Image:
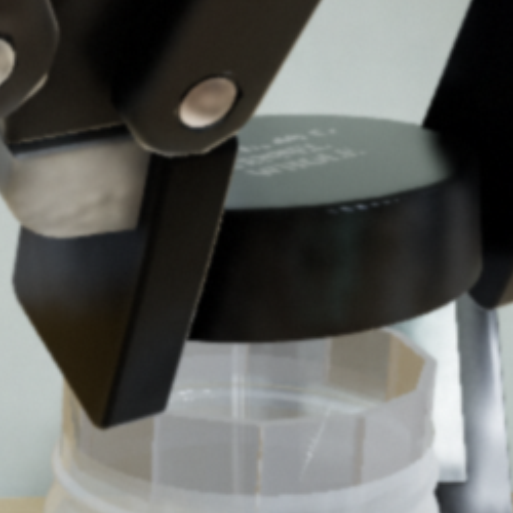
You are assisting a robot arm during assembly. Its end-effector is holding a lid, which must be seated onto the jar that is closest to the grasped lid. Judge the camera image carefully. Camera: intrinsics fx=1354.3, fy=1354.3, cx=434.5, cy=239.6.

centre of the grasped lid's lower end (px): [275, 269]
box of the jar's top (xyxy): [66, 301, 435, 424]

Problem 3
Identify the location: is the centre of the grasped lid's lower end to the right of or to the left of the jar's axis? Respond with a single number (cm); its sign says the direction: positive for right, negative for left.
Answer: 0.2

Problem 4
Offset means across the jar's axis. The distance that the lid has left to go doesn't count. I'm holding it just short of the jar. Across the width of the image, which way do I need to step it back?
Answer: To the left.
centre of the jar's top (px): [255, 355]
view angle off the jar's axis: 70.8°
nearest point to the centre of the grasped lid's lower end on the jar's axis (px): [259, 280]

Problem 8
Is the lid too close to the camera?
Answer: No.

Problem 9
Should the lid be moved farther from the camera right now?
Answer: No
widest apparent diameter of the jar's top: 368 px
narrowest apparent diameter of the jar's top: 121 px
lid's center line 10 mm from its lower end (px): [271, 184]

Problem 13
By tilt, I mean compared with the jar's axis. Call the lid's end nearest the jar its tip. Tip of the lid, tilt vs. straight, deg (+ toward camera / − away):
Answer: -2.3°

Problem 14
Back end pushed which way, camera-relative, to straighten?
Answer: Away from the camera.
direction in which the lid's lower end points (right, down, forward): [0.01, 0.96, 0.29]
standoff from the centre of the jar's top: 0.9 cm

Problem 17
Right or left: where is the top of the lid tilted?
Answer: left

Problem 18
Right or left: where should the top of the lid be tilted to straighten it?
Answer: right
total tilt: 6.4°
